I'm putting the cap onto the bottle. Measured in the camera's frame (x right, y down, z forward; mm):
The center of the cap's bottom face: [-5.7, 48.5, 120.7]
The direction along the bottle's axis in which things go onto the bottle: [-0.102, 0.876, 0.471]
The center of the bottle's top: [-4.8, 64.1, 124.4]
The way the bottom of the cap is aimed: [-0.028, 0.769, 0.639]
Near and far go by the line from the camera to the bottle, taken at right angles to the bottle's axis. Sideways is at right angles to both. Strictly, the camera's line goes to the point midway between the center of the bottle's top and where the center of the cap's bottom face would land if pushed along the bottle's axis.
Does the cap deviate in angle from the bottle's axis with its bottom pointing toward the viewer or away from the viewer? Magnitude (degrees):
Away, 12 degrees
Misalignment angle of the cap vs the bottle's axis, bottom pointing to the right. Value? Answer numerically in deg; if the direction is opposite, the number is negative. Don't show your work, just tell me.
3
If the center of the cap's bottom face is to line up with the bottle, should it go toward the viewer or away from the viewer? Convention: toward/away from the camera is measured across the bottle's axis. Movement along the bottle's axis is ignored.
Toward
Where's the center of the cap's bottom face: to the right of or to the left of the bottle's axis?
Left
